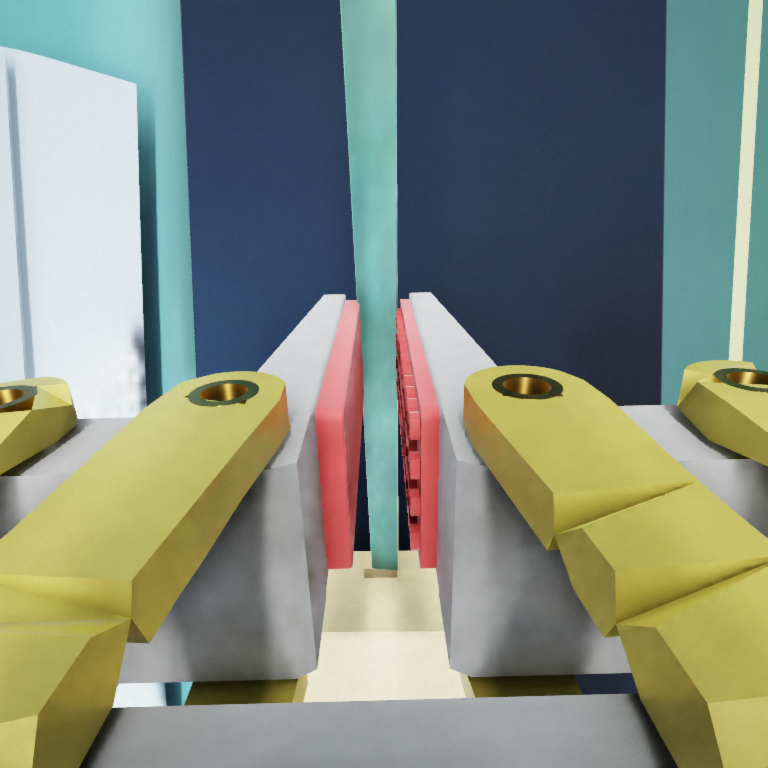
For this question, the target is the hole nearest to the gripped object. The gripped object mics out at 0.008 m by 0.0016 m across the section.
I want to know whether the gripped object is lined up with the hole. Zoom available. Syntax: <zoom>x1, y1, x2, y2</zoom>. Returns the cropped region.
<zoom>340, 490, 460, 610</zoom>
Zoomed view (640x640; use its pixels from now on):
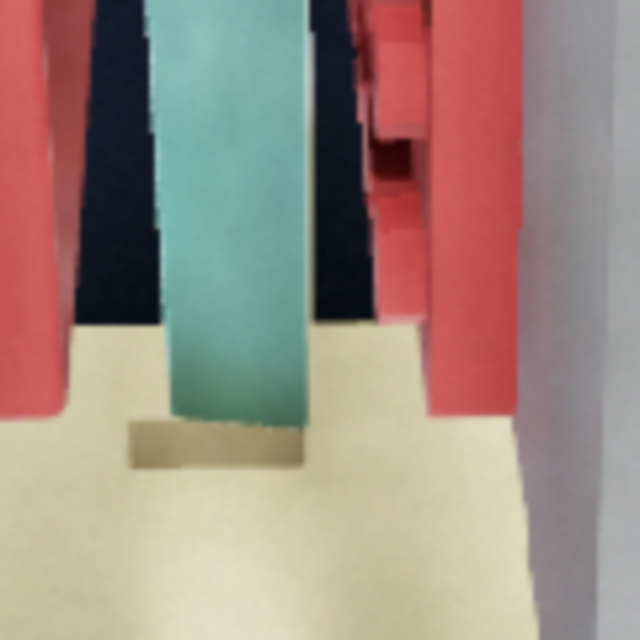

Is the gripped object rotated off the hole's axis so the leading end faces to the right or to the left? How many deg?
0.0°

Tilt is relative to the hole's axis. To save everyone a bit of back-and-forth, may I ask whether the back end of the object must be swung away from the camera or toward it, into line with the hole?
Away

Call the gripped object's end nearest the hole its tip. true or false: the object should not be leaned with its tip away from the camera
true

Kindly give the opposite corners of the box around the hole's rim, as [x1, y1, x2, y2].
[123, 417, 305, 469]

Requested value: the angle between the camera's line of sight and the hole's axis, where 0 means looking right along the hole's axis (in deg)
47.8°

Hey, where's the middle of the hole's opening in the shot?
(215, 443)

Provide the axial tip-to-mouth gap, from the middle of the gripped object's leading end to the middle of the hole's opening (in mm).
2.8 mm

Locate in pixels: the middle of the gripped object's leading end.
(240, 413)

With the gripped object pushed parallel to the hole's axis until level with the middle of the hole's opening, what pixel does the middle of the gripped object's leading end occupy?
(241, 451)

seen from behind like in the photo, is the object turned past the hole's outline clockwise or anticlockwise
clockwise

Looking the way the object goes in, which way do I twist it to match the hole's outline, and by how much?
Counterclockwise, 6.2°

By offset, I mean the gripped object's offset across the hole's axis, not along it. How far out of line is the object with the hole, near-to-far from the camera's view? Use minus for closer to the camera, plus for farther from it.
-0.8 mm

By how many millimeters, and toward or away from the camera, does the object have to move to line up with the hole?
0.8 mm away from the camera.

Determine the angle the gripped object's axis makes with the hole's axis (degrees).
14.7°
